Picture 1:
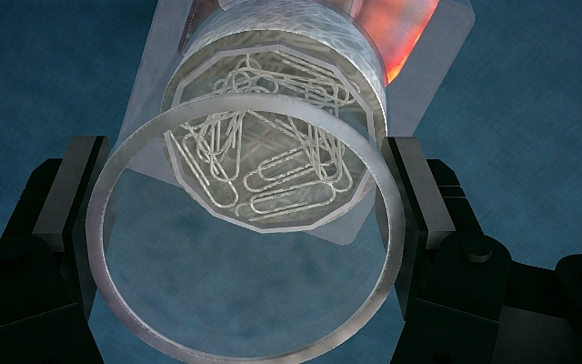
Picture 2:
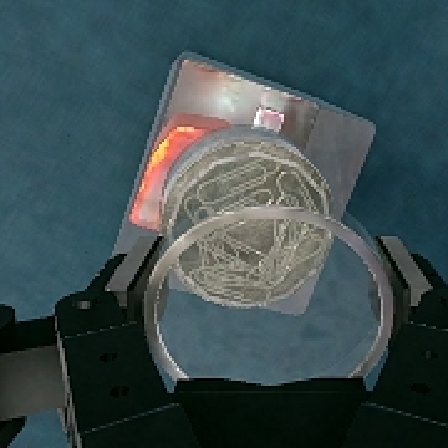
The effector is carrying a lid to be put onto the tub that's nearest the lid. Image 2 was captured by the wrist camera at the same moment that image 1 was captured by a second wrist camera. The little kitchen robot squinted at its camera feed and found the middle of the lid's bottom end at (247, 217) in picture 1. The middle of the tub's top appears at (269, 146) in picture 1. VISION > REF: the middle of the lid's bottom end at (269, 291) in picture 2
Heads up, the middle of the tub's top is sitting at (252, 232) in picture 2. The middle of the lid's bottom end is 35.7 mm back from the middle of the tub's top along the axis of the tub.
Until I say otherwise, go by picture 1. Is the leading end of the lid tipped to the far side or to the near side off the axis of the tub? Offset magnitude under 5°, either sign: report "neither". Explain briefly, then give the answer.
Leading end at (247, 217)
10 mm back along its center line: (247, 242)
If it were straight, that would be at (239, 246)
The difference has a component of 6.0 px to the near side
At about 4.07 px/mm, that's 6.0 / 4.07 = 1.5 mm
Its back end leans asin(1.5 / 10) = 9° that way, so its leading end points to the far side
Answer: Far side
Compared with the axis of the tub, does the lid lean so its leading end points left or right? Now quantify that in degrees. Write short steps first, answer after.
Leading end at (247, 217)
10 mm back along its center line: (247, 242)
If it were straight, that would be at (239, 246)
The difference has a component of 6.5 px right
At about 5.15 px/mm, that's 6.5 / 5.15 = 1.3 mm
Its back end leans asin(1.3 / 10) = 7° that way, so its leading end points left
Answer: 7° left
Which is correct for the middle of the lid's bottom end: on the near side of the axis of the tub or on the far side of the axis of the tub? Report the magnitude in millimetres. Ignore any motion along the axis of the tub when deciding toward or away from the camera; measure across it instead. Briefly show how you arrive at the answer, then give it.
Picture 1: leading end at (247, 217), tub at (269, 146)
Picture 2: leading end at (269, 291), tub at (252, 232)
Let g be the gap along the axis, d the offset away from picture 1's camera, and s the offset to the right in picture 1
s ≈ -0.9 mm
In picture 1 it looks 15.4 mm out along the axis: 0.5 g + 0.87 d = 15.4
In picture 2 it looks 16.3 mm out along the axis: 0.38 g - 0.81 d - 0.45 s = 16.3
Solving: g = 35.8 mm, d = -2.8 mm
Answer: 2.8 mm to the near side
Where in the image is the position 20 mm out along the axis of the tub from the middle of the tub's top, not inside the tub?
(259, 188)
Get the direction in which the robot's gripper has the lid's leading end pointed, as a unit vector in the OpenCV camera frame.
[-0.06, -0.43, 0.90]
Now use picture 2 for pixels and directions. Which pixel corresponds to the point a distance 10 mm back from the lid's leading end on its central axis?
(269, 315)
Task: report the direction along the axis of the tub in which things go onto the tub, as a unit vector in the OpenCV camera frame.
[-0.19, -0.23, 0.95]
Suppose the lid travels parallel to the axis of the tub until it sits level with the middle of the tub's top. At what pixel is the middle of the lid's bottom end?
(253, 240)
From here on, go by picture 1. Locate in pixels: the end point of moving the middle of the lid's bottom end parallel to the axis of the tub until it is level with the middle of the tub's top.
(268, 136)
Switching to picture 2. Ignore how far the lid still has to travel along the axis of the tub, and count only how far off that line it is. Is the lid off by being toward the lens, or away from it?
Away from the lens, 2.8 mm.
